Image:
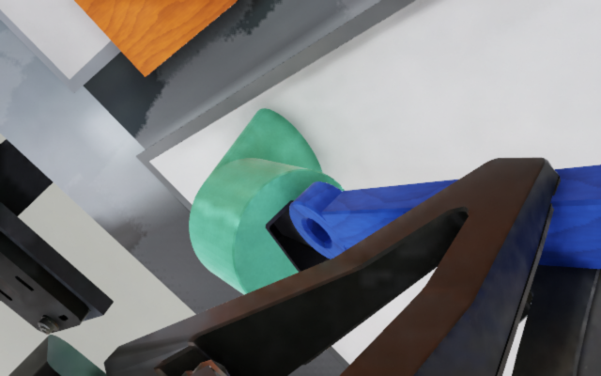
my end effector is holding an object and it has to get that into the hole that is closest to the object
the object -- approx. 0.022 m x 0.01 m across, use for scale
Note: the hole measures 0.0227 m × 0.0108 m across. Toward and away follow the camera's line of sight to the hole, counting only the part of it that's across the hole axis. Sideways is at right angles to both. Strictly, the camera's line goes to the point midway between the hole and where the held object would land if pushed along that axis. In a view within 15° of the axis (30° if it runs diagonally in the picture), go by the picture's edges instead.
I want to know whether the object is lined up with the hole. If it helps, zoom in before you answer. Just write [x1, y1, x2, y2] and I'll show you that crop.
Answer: [240, 130, 430, 320]
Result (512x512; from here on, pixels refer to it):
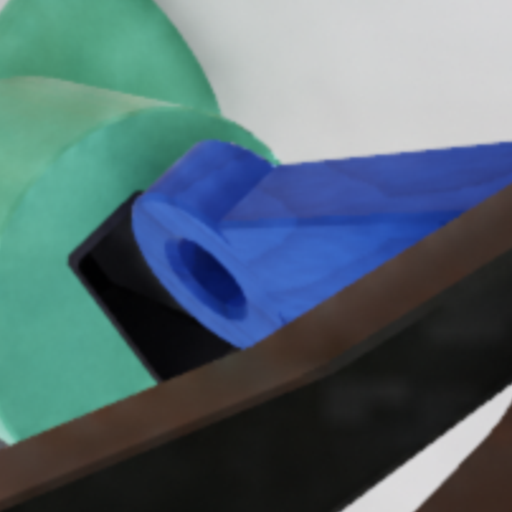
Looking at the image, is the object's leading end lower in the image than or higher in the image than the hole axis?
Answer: Higher
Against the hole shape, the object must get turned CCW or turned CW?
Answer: CCW
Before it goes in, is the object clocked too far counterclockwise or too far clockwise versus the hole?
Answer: clockwise
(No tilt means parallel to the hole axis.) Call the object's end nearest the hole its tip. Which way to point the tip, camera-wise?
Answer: Toward the camera.
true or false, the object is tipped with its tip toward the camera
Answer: false
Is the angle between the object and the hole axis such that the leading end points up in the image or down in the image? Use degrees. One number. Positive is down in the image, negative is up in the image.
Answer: 9.9
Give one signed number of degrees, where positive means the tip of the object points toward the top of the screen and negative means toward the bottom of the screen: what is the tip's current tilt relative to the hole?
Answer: -9.9
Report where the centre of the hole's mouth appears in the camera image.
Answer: (160, 303)
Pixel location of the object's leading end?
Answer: (185, 248)
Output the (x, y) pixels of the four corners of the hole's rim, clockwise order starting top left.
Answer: (74, 264), (142, 199), (240, 339), (178, 403)
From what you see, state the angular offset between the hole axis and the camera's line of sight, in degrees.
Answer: 34.4 degrees
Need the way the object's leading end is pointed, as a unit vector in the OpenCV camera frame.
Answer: [-0.48, 0.06, 0.87]
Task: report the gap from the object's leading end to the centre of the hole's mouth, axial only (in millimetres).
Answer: 4.0 mm
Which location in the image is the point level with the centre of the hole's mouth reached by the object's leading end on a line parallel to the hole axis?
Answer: (166, 241)
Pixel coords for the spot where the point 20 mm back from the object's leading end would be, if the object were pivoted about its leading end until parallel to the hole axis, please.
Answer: (291, 286)
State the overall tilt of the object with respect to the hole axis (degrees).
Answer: 11.9 degrees
